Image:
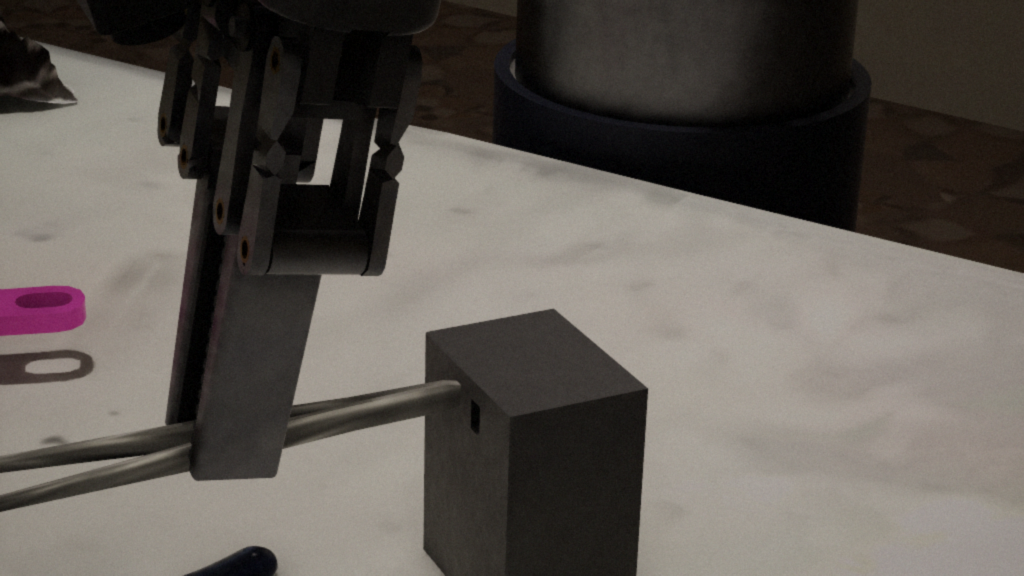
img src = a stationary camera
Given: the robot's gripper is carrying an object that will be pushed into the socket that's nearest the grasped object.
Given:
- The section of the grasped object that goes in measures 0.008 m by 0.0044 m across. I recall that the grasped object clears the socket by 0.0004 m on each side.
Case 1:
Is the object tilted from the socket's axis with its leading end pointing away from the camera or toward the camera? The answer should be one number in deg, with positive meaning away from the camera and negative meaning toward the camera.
-0.9
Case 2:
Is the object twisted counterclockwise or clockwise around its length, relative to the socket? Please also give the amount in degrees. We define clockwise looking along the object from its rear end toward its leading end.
Clockwise, 3.8 degrees
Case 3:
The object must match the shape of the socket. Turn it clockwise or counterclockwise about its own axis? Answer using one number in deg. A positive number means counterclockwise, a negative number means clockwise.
+3.8
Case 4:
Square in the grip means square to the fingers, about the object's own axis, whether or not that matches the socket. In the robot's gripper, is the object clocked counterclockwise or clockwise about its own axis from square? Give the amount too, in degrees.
Counterclockwise, 0.7 degrees
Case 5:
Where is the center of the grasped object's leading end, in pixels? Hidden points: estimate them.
x=458, y=392
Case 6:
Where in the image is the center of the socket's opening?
x=475, y=417
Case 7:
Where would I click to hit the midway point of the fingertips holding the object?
x=221, y=439
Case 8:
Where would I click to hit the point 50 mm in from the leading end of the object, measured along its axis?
x=277, y=429
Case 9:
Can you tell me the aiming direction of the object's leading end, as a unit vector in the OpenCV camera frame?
[0.90, -0.16, 0.40]
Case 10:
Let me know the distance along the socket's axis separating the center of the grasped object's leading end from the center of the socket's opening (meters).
0.0033 m
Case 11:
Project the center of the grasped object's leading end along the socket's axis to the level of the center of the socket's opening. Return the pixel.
x=470, y=390
